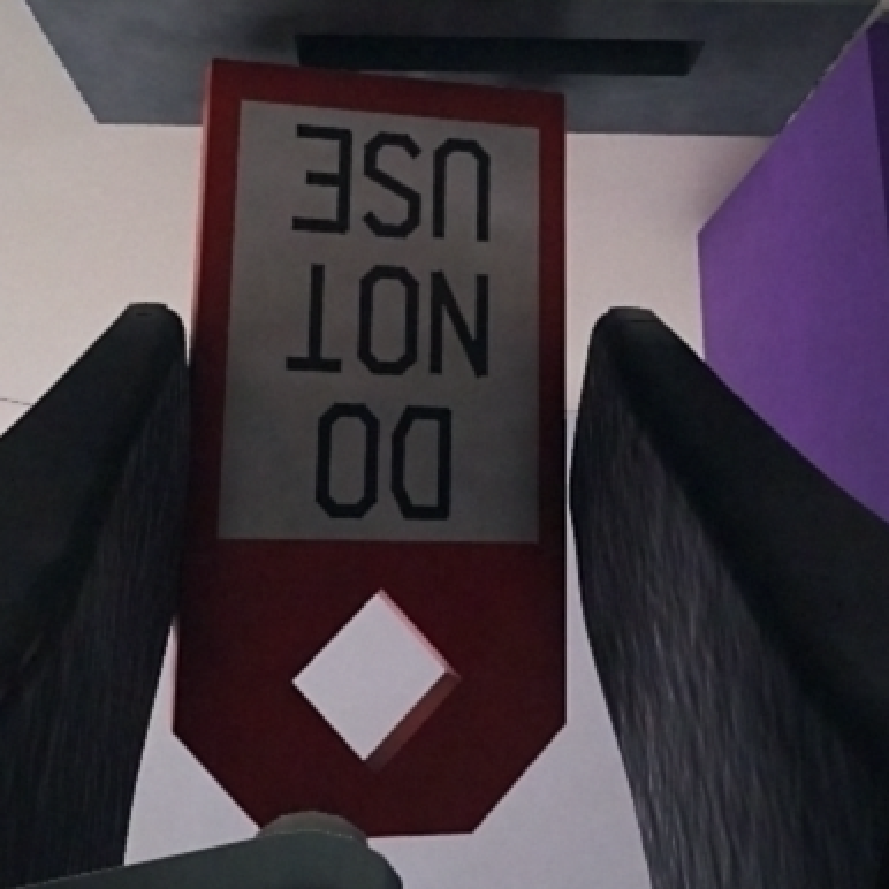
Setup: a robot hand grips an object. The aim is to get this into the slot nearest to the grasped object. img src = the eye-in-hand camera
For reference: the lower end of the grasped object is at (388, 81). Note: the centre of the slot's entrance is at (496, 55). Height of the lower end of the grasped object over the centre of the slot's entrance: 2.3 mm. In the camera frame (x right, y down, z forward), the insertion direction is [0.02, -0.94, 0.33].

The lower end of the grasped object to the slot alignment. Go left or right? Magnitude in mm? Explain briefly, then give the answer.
Leading end at (388, 81), slot at (496, 55)
Gap along the axis ≈ 2.3 mm
Pushed straight in, it lands at (389, 61)
Its miss has a component of 107.0 px left
Scale that way ≈ 10.04 px/mm
Offset = 107.0 / 10.04 = 10.7 mm
Final answer: 10.7 mm right
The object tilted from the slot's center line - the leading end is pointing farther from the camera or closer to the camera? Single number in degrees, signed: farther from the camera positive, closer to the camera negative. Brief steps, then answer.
If it were straight, the object would be seen about 67° from end-on
It's seen about 73° from end-on
Its rear end leans 73 - 67 = 6° farther from the camera, so its leading end points closer to the camera
Final answer: -6
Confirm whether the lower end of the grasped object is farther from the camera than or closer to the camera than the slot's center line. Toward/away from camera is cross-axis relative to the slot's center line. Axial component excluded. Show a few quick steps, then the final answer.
Leading end at (388, 81), slot at (496, 55)
Gap along the axis ≈ 2.3 mm
Pushed straight in, it lands at (389, 61)
Its miss has a component of 6.2 px farther from the camera
Scale that way ≈ 4.13 px/mm
Offset = 6.2 / 4.13 = 1.5 mm
Final answer: farther
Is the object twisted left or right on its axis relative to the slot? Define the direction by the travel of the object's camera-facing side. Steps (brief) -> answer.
Across its leading end, its midline runs from (208, 63) to (557, 99)
Matched to the slot, that would run from (209, 77) to (569, 86)
So it's rolled about 15° right
Final answer: right
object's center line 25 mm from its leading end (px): (381, 332)
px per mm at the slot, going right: 10.1
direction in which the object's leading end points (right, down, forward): [0.03, -0.98, 0.22]
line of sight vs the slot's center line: 66 degrees
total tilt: 7 degrees
